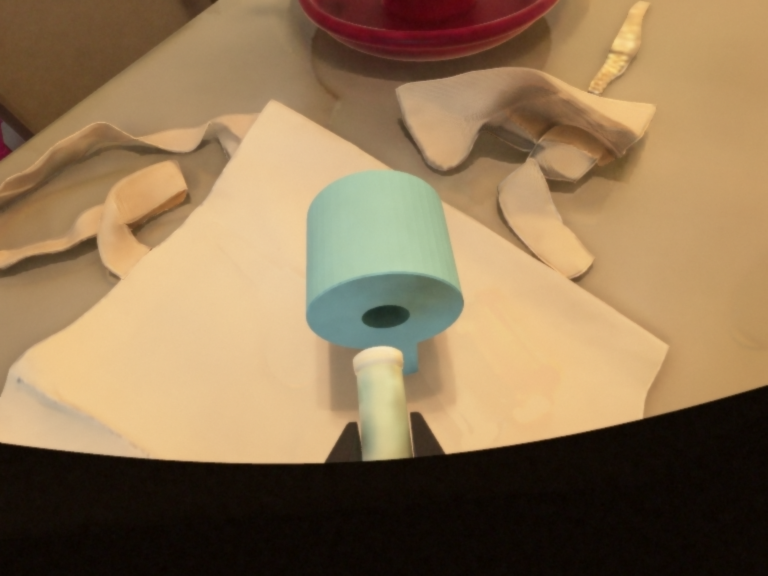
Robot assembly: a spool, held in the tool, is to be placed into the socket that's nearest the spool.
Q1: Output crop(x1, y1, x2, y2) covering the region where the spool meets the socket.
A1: crop(230, 250, 470, 490)
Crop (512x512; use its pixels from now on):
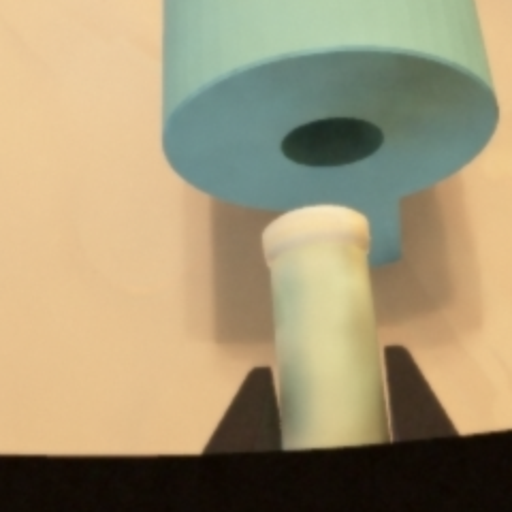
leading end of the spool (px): [314, 225]
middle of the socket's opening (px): [332, 143]
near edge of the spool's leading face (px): [311, 203]
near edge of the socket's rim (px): [330, 117]
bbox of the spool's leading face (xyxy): [262, 202, 367, 246]
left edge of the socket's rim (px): [280, 148]
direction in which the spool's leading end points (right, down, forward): [-0.10, -0.84, 0.54]
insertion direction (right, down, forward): [-0.09, -0.84, 0.53]
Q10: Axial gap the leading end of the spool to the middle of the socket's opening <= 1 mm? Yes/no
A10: no
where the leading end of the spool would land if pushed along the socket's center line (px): [307, 140]
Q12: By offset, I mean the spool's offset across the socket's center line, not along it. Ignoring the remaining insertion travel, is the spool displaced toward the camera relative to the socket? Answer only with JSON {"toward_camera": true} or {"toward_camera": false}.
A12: {"toward_camera": true}
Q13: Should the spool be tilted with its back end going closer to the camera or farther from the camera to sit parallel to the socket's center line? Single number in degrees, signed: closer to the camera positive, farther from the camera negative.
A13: -1
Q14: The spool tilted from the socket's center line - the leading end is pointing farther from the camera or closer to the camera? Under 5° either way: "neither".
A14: neither
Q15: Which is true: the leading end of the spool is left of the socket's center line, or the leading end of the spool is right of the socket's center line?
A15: left
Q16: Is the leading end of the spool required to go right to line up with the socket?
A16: yes
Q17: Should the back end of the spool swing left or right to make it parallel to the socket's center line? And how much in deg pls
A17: 0°
